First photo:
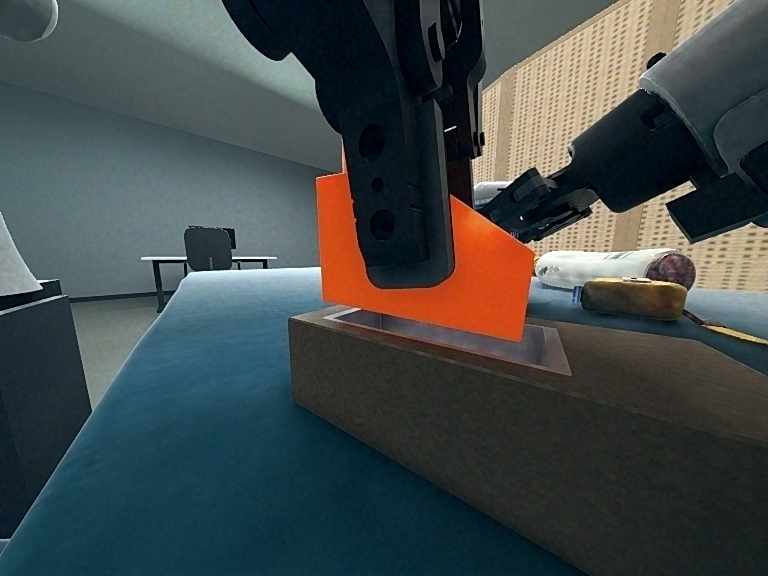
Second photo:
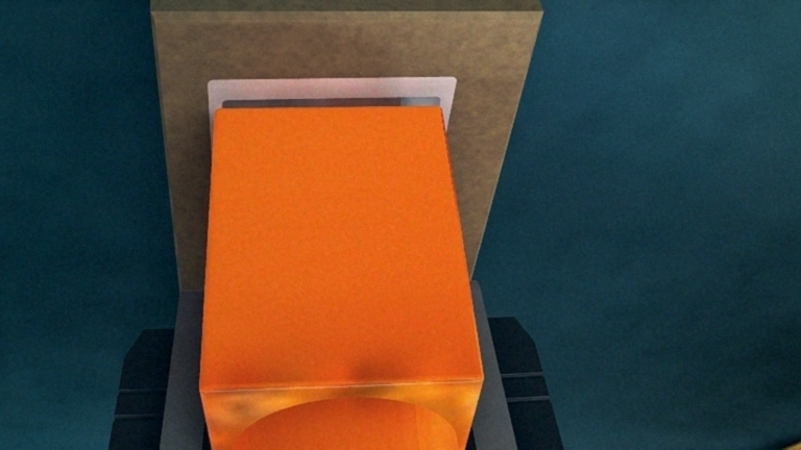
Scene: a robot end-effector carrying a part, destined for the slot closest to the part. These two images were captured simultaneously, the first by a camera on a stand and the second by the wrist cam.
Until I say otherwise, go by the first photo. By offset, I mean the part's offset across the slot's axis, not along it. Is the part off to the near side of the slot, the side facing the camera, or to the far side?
far
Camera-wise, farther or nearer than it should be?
Farther
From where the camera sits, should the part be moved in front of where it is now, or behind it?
in front
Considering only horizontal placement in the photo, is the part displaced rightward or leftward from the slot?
It's displaced leftward.
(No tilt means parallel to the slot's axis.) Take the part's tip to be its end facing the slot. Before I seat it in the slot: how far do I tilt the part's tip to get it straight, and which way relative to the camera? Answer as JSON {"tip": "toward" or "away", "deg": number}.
{"tip": "toward", "deg": 4}
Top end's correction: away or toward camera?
away
